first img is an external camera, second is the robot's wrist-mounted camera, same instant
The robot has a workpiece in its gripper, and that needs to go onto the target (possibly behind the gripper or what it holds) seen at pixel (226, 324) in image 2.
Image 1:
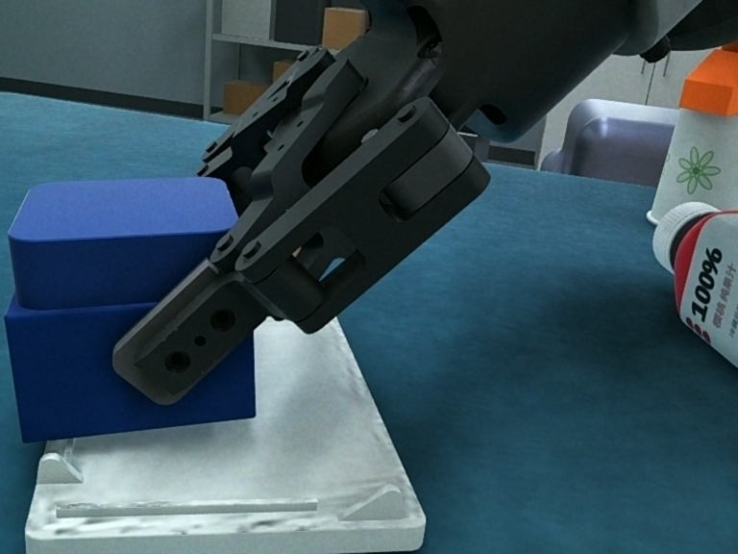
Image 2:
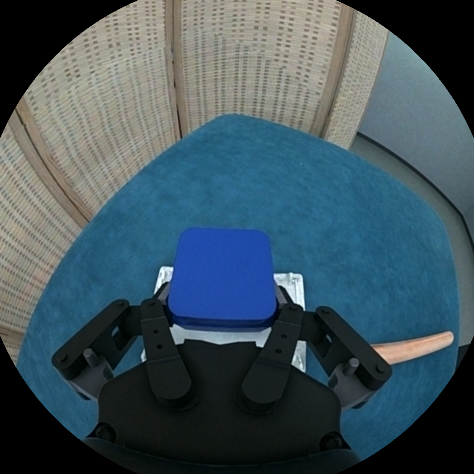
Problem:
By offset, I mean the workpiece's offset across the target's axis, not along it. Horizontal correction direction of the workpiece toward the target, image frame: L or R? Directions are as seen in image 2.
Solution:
R
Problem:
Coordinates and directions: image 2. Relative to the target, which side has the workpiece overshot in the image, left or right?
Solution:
Left
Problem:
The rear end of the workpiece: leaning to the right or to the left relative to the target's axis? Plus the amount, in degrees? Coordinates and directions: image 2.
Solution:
1° right
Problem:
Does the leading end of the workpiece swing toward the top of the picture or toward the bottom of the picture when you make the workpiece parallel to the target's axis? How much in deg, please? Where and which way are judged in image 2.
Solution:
4° up
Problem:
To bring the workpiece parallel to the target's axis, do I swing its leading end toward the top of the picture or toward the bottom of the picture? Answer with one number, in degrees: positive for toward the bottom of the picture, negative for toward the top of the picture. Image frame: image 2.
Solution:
-4
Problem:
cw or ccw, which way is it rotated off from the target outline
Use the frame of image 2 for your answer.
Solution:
ccw
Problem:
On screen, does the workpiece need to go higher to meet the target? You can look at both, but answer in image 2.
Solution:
No
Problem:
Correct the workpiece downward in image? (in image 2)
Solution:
Yes
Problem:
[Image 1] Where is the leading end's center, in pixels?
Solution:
[143, 377]
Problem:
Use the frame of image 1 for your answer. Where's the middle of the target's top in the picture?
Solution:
[220, 389]
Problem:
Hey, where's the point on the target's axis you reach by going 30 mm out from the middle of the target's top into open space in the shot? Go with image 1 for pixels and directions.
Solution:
[224, 307]
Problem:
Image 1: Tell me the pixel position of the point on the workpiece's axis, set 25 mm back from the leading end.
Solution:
[137, 305]
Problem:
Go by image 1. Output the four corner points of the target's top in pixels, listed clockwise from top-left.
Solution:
[82, 300], [330, 302], [430, 523], [15, 550]
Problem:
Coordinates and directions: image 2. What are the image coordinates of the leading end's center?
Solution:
[223, 296]
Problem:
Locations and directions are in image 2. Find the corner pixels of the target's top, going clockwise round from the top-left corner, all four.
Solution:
[157, 264], [302, 273], [306, 375], [142, 365]
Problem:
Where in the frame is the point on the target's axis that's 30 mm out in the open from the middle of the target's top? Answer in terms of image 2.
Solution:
[225, 322]
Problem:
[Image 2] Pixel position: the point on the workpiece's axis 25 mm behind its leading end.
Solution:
[223, 286]
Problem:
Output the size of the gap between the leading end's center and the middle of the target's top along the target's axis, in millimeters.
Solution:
6.8
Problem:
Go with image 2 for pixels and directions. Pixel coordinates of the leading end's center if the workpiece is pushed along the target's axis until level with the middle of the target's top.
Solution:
[223, 297]
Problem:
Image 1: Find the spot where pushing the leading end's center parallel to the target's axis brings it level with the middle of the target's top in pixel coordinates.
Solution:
[143, 396]
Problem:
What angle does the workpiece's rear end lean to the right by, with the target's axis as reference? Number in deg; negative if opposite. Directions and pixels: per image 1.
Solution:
-4
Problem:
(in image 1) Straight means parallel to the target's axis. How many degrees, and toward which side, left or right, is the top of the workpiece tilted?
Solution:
4 degrees, left
